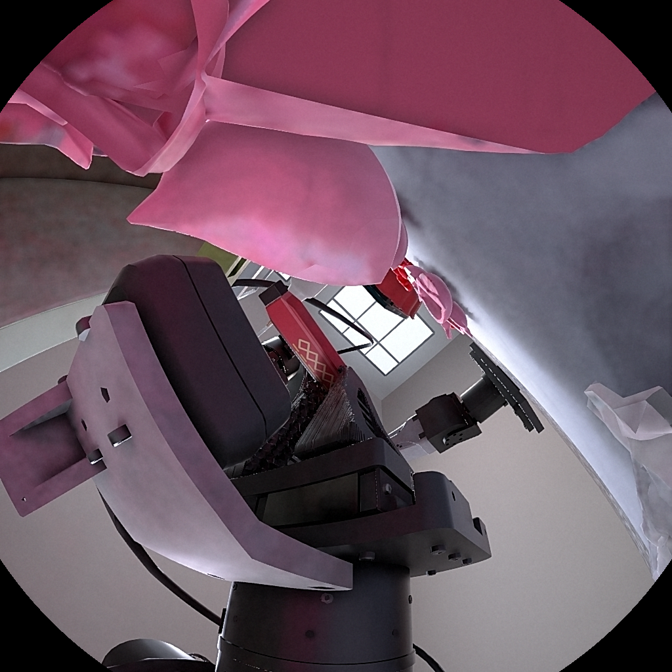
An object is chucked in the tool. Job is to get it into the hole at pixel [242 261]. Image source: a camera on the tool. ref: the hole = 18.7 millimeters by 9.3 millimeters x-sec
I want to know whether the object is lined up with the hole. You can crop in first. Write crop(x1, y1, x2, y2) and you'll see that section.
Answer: crop(190, 200, 380, 390)
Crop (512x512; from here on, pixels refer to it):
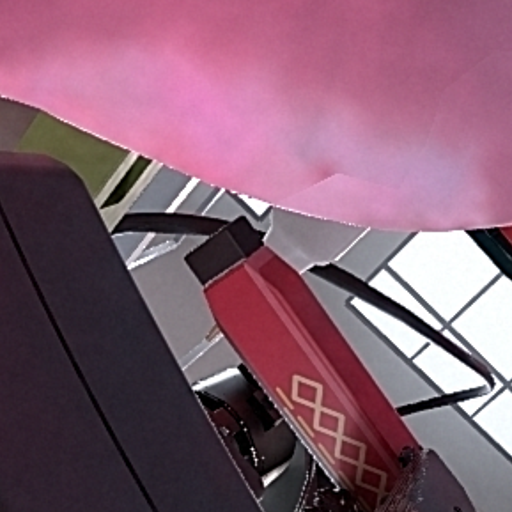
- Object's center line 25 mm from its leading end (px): (288, 342)
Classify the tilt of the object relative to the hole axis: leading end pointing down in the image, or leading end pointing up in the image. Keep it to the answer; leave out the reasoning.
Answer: Up
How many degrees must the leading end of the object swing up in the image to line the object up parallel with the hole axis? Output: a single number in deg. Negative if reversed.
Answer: -12
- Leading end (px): (212, 235)
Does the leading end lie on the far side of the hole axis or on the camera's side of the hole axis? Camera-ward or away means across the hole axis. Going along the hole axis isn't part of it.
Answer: Far side
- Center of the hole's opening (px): (139, 166)
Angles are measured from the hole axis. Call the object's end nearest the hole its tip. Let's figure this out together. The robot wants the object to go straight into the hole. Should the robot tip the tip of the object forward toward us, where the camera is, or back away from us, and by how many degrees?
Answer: Back away from us, 7 degrees.
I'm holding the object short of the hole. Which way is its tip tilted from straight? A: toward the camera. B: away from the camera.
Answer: A
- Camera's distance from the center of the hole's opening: 13.2 cm
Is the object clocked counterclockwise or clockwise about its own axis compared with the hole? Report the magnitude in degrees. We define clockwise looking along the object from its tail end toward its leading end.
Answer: 20 deg counterclockwise
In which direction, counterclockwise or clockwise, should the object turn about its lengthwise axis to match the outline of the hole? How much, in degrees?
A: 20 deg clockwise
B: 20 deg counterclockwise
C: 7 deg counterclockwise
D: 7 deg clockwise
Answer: A
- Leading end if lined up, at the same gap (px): (205, 228)
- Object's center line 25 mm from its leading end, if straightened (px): (310, 326)
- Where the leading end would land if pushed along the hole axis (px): (151, 178)
